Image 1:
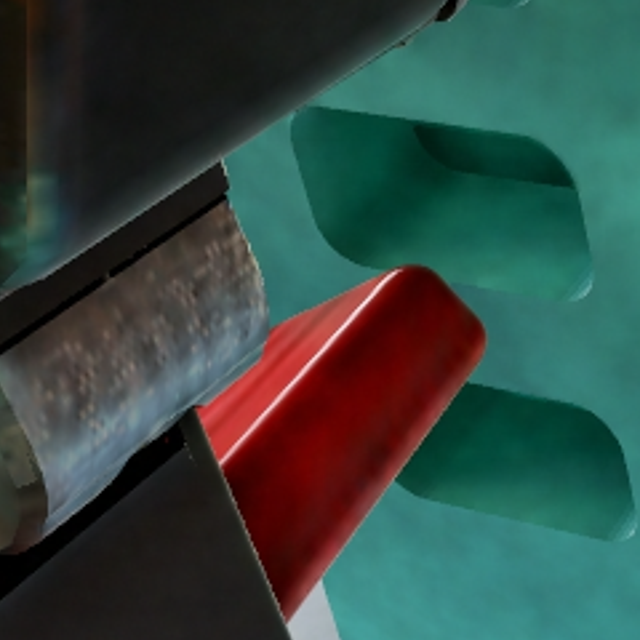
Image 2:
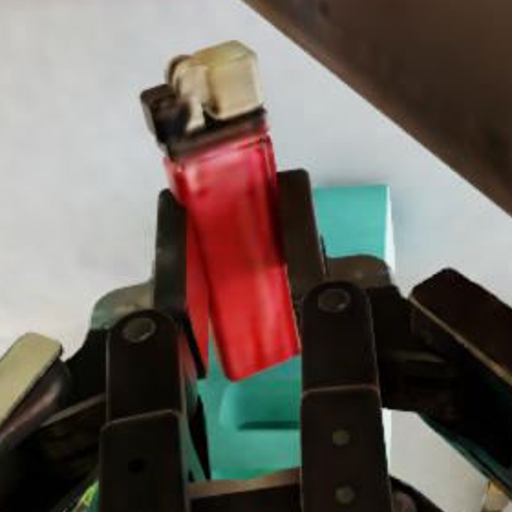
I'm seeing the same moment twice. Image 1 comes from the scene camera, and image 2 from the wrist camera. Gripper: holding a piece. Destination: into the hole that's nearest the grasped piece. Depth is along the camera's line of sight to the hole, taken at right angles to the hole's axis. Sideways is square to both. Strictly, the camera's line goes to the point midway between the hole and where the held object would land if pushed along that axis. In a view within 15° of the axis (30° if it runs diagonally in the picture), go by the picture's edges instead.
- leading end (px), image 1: (387, 325)
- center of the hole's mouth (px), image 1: (439, 203)
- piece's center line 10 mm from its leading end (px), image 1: (317, 412)
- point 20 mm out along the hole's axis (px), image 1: (296, 348)
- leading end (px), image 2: (263, 361)
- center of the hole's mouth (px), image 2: (274, 404)
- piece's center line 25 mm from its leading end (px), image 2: (242, 280)
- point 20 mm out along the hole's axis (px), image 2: (260, 348)
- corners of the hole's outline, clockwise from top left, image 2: (226, 381), (331, 379), (326, 429), (214, 431)
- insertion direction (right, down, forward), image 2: [0.14, 0.76, 0.63]
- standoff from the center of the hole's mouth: 11.5 mm
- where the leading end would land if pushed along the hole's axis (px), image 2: (270, 393)
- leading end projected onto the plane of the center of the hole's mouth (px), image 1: (462, 244)

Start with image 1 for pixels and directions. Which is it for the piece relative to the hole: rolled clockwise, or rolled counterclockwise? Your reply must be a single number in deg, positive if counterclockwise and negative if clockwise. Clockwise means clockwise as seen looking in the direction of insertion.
32

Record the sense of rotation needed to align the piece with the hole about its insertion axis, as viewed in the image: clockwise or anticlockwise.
clockwise

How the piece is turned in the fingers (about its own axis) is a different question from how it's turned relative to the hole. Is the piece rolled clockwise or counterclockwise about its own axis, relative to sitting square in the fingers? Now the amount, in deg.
counterclockwise, 21 deg

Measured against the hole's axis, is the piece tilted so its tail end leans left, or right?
right

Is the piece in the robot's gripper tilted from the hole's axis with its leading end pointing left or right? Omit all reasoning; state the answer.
left

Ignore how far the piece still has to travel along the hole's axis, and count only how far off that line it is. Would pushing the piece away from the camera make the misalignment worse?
Yes
